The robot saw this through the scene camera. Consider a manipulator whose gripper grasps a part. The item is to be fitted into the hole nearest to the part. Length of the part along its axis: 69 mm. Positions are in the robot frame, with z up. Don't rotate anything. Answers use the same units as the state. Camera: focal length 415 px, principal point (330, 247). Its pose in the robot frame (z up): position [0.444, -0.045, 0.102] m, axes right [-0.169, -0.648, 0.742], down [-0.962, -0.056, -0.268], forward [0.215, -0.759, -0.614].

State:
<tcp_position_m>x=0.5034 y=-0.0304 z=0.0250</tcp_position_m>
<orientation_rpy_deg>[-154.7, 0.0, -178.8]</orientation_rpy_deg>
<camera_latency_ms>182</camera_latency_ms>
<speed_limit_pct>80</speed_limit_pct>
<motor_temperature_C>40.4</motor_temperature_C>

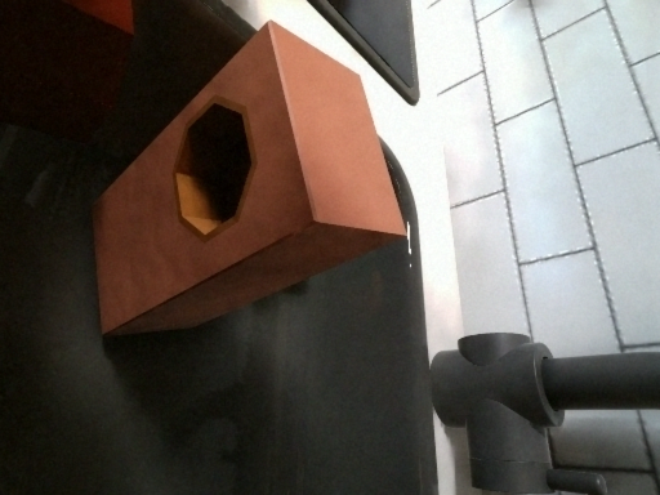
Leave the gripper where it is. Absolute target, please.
x=0.5034 y=-0.0304 z=0.0250

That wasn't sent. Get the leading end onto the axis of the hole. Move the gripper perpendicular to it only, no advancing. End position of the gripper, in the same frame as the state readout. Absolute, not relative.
x=0.4928 y=-0.0304 z=0.0133
